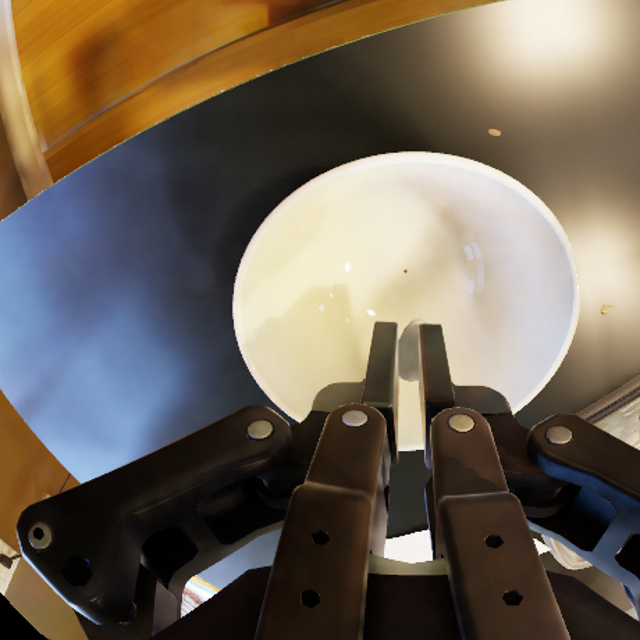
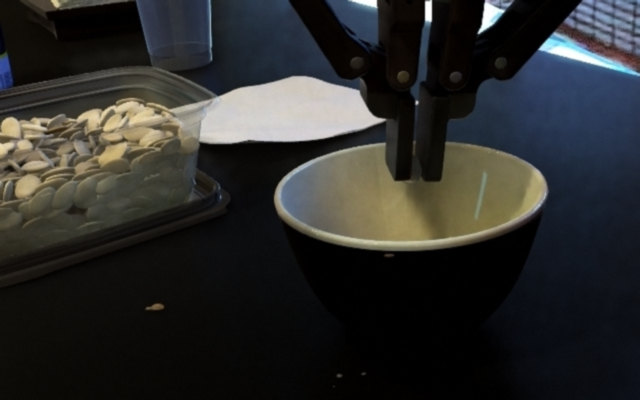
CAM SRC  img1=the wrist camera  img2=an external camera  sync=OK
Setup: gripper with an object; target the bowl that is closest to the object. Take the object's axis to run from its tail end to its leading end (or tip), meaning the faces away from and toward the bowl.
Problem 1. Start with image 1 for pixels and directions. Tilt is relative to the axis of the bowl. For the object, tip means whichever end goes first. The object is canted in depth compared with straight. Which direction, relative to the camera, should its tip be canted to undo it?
Toward the camera
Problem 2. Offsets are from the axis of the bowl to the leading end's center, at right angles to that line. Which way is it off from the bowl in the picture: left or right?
Left
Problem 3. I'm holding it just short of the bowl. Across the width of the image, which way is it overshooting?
To the left.
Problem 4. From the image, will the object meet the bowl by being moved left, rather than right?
No
